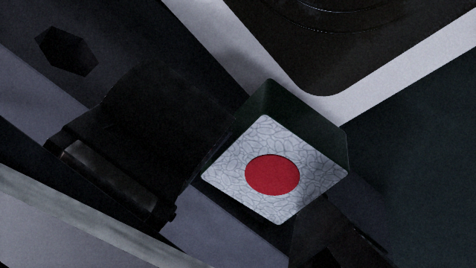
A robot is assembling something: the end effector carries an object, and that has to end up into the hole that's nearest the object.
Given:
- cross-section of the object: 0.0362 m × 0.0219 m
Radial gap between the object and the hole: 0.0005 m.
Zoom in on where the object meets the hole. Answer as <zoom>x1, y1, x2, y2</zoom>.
<zoom>170, 28, 410, 268</zoom>
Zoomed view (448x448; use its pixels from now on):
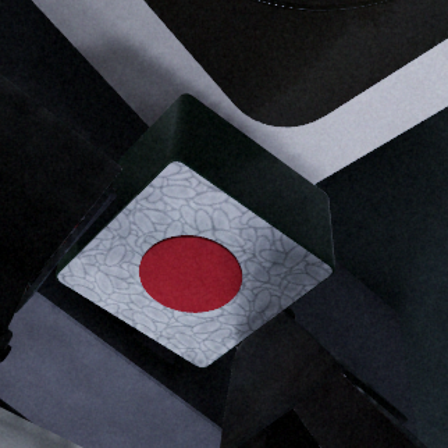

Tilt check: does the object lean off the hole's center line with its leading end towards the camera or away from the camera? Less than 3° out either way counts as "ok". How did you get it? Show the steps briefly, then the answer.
If it were straight, the object would be seen about 56° from end-on
It's seen about 52° from end-on
Its tail end leans 56 - 52 = 4° towards the camera, so its leading end points away from the camera
Answer: away

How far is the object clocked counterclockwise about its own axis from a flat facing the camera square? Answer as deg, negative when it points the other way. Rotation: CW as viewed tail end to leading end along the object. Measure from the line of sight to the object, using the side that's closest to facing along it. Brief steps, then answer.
Across its leading end, its midline runs from (62, 241) to (205, 332)
Square to the camera, that would run from (77, 220) to (196, 357)
So it's rolled about 26° counterclockwise
Answer: 26

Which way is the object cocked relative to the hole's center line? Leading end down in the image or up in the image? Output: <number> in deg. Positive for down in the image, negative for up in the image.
2

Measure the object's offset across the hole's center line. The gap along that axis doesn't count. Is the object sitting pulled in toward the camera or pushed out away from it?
Pulled in toward the camera, 2.9 mm.

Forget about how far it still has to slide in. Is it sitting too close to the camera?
Yes

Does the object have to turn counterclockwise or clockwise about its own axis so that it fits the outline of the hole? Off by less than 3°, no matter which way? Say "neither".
clockwise

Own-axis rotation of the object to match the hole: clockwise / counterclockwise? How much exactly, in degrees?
clockwise, 4°

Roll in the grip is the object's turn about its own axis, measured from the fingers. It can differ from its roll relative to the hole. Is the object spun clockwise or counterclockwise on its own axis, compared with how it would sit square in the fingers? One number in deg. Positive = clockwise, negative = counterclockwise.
-10

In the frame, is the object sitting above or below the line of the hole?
Below

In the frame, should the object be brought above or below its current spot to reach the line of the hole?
Above

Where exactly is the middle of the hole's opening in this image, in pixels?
(113, 277)

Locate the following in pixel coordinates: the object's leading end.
(136, 288)

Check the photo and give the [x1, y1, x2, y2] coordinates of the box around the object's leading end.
[51, 208, 208, 371]

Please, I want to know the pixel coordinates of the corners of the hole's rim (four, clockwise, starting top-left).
(56, 192), (185, 293), (173, 367), (28, 258)

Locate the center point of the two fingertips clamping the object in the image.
(174, 271)

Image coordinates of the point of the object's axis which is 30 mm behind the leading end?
(235, 200)

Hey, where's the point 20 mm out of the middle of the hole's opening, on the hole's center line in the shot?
(178, 223)

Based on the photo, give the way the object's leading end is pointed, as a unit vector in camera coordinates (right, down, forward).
[-0.59, 0.59, 0.56]

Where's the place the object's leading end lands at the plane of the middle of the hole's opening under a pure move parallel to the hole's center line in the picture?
(121, 300)
